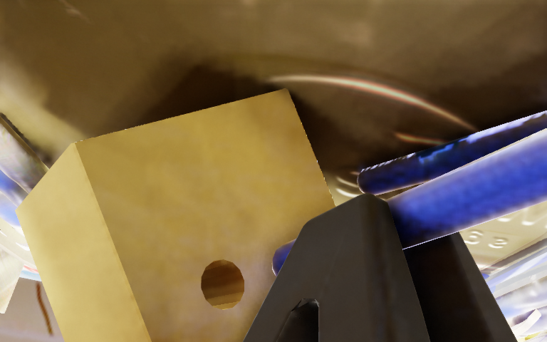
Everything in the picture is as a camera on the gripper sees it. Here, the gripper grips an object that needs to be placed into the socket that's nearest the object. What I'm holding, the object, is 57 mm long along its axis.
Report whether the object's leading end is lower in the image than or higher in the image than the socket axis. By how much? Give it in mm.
higher, 0.5 mm

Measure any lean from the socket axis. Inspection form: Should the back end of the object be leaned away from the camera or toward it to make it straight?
The back end should be leaned 2° toward the camera.

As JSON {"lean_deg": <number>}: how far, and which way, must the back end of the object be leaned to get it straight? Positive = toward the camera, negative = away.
{"lean_deg": 2}

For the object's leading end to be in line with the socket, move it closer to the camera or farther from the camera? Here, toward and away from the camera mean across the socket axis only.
closer

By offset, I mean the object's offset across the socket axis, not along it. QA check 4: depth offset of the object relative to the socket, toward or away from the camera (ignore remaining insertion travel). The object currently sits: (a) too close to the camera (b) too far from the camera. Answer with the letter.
b

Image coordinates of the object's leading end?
(283, 266)

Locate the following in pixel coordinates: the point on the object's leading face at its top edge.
(278, 248)

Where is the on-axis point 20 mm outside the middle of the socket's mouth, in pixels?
(290, 268)

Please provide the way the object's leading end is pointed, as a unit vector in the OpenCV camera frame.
[-0.54, 0.34, 0.77]

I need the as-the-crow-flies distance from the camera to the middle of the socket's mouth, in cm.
9.9 cm

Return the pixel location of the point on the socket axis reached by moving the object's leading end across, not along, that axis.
(234, 281)

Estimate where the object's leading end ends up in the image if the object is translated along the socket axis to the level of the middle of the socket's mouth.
(271, 269)
